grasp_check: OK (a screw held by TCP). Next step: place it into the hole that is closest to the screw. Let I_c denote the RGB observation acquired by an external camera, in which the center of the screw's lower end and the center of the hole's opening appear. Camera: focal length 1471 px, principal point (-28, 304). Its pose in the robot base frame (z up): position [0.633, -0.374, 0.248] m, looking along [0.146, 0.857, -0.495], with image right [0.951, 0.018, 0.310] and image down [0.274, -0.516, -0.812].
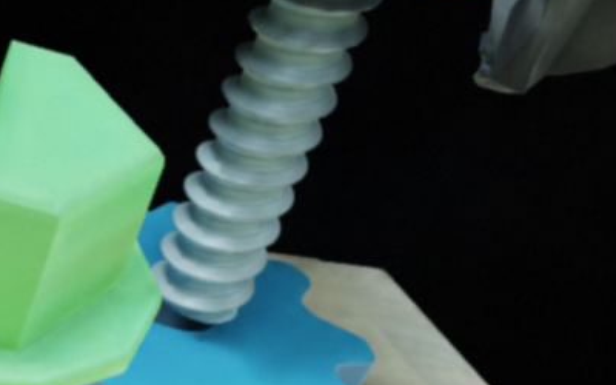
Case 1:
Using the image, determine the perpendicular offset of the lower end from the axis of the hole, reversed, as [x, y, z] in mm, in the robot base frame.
[-2.4, 1.7, 0.0]

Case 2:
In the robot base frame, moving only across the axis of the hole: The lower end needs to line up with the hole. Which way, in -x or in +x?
-x

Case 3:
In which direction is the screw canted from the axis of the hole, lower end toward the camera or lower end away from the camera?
Away

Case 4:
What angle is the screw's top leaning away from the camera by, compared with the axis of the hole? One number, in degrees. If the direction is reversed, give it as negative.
-4.5

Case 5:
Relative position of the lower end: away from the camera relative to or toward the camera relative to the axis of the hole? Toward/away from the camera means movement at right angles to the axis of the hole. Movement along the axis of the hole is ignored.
Toward

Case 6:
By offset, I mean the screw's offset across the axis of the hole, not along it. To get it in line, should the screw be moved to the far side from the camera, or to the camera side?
To the far side from the camera, 1 mm.

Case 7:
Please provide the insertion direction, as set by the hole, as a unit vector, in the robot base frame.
[0.00, 0.00, -1.00]

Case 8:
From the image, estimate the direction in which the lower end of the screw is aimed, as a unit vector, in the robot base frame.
[0.07, 0.06, -1.00]

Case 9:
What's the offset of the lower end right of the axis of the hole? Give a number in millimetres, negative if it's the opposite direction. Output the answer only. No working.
3

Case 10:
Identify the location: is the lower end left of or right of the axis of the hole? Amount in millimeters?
3 mm right

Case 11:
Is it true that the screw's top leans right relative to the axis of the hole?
No

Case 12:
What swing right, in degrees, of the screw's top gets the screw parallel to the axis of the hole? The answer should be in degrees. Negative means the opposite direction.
2.5
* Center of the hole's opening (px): (163, 295)
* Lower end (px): (190, 297)
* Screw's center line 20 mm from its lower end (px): (252, 147)
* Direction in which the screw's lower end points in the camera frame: [-0.25, 0.80, 0.55]
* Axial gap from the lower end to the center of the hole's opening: 2 mm
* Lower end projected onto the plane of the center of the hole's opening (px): (184, 309)
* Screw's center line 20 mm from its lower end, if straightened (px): (262, 145)
